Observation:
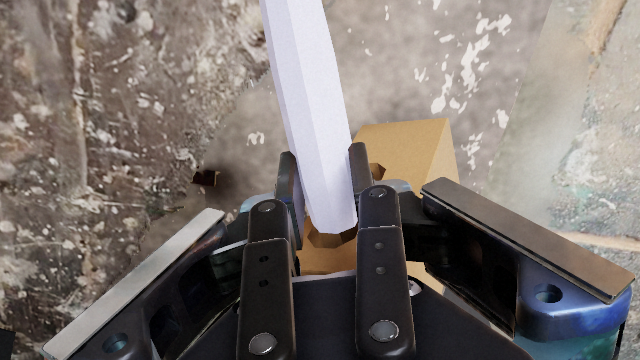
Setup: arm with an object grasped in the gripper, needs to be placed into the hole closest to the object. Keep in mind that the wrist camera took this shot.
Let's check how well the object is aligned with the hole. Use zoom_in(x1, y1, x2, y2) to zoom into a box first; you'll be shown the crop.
zoom_in(190, 30, 510, 350)
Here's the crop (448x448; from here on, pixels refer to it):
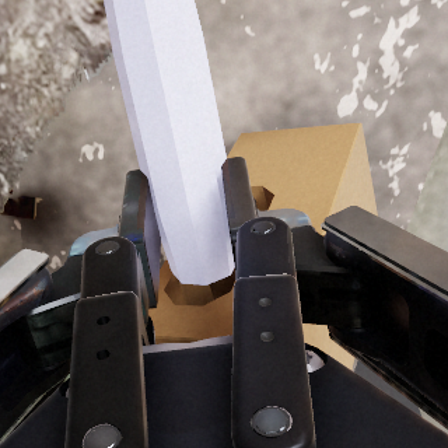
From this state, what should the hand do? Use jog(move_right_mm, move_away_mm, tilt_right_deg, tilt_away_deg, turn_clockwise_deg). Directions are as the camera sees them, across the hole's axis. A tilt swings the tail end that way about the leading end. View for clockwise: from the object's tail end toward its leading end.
jog(-2.5, 9.3, -6, -2, 0)
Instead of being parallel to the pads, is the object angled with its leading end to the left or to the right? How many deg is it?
2° right
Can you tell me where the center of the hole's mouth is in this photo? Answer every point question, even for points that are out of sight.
(201, 280)
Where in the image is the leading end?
(204, 266)
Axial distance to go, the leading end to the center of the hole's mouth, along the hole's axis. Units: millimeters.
11.4 mm
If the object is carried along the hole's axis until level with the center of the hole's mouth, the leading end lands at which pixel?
(214, 295)
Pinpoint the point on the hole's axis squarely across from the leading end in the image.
(191, 252)
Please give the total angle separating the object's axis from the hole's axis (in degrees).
6
